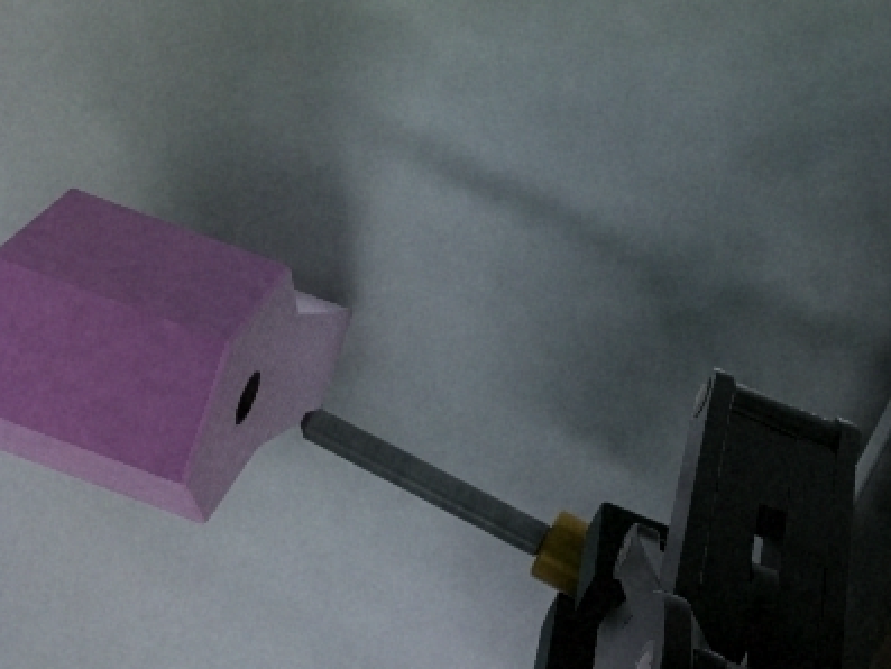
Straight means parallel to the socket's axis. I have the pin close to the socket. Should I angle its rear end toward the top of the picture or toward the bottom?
Top
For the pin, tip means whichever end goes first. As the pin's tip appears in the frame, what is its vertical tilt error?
Tip tilted up
